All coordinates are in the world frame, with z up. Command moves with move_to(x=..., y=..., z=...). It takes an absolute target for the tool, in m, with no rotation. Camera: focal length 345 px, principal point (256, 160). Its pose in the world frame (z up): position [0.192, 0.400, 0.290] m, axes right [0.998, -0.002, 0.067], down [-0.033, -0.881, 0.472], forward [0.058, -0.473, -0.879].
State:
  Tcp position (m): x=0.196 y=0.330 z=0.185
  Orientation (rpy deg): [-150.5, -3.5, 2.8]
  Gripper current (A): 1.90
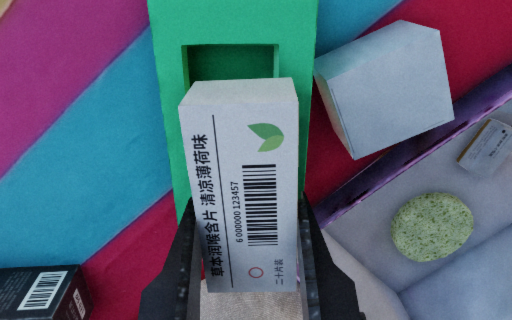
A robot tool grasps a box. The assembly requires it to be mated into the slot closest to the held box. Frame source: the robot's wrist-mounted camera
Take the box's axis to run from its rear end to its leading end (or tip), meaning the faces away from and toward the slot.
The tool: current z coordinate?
0.185
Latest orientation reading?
[-150.5, -3.5, 2.8]
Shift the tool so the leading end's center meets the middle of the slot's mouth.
move_to(x=0.190, y=0.339, z=0.176)
